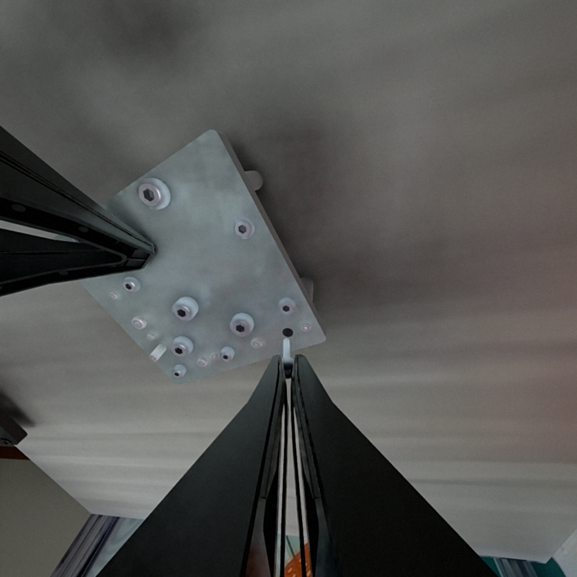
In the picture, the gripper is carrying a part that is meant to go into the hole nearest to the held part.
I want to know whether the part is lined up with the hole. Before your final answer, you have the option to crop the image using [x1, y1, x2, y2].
[240, 300, 350, 410]
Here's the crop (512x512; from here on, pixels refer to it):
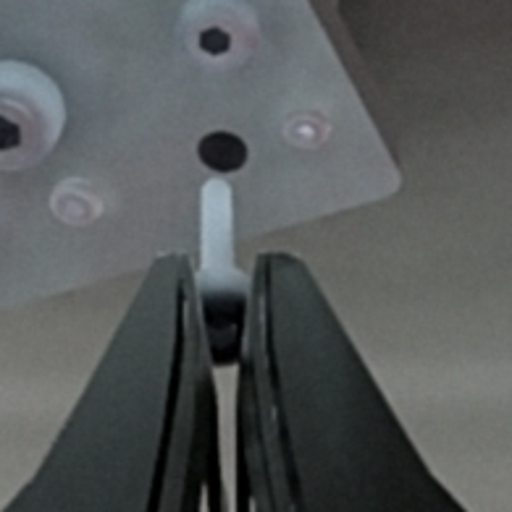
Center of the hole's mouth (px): [222, 151]
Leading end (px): [216, 189]
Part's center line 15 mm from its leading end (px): [217, 259]
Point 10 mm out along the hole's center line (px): [211, 207]
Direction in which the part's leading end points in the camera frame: [-0.02, -0.25, 0.97]
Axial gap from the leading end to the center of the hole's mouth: 10.1 mm
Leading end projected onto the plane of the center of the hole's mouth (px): [226, 134]
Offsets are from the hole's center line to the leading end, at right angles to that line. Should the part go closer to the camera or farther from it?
Farther
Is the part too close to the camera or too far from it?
Too close
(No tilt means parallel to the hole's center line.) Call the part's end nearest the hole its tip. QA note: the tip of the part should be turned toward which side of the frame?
Right
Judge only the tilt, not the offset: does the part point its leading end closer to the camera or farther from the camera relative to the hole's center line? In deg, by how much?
14° farther
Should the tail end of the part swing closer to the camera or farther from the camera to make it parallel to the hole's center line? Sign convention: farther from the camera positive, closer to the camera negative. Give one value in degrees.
14
